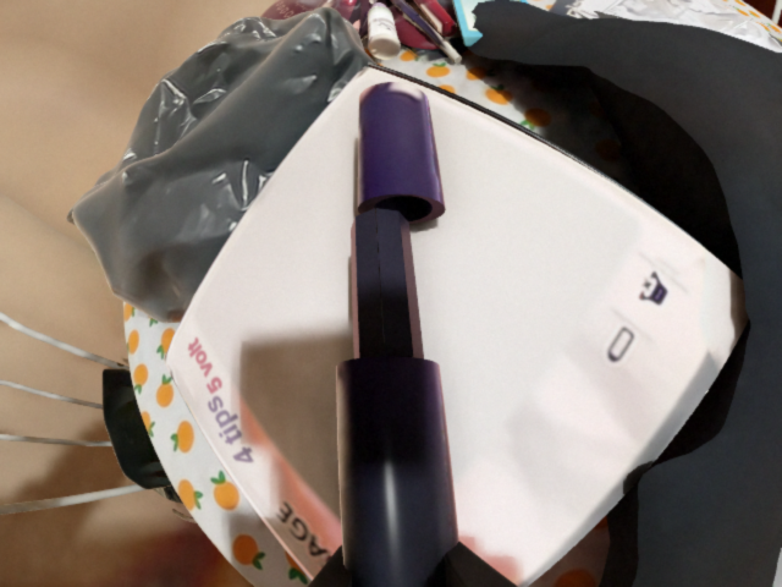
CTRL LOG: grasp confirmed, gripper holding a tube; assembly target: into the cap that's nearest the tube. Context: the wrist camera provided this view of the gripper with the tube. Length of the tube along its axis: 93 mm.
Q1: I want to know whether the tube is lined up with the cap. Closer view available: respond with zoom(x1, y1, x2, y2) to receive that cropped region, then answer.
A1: zoom(230, 150, 530, 450)
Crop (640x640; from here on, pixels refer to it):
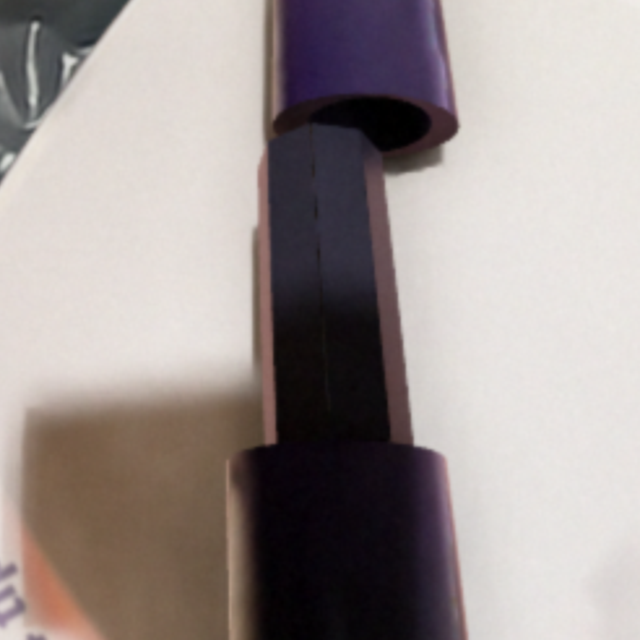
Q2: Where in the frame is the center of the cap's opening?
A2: x=367, y=126
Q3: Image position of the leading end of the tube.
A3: x=319, y=161
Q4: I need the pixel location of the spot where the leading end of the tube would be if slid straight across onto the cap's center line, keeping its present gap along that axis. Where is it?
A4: x=369, y=158
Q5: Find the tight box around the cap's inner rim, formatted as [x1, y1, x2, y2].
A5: [303, 95, 431, 153]
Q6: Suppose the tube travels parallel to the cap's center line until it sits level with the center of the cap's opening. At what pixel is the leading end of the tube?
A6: x=318, y=130
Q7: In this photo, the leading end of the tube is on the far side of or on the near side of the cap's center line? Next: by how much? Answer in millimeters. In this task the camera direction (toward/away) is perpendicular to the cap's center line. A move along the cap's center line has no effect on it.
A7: 0.3 mm to the far side
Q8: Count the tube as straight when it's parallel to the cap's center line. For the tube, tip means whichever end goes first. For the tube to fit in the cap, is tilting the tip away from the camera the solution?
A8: No
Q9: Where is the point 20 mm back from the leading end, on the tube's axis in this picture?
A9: x=330, y=328
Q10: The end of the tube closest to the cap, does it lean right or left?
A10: It leans left.
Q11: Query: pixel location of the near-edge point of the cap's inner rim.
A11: x=367, y=95
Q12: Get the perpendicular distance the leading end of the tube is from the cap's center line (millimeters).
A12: 5.5
